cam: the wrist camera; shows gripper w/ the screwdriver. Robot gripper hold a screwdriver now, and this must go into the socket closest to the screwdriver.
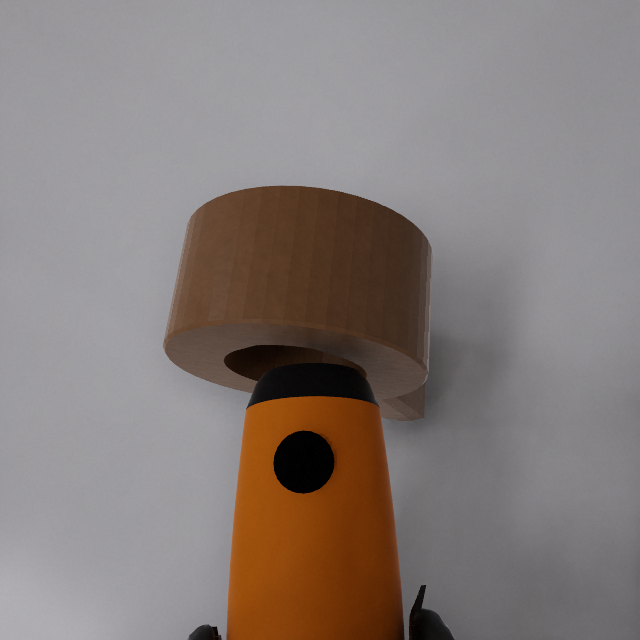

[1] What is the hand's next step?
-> Swing the screwdriver's tail end 7 deg to the left, pivoting on its leading end. Shift the screwdriver 0.32 cm to the left and 1.32 cm further from the camera. Then push it straight in.
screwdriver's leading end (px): (312, 375)
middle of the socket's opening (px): (295, 370)
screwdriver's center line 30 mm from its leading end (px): (314, 565)
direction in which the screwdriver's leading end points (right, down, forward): [-0.02, -0.93, 0.36]
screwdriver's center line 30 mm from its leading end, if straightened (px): (292, 564)
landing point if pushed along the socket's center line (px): (314, 351)
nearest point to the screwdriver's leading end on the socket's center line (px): (292, 392)
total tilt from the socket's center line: 7 deg
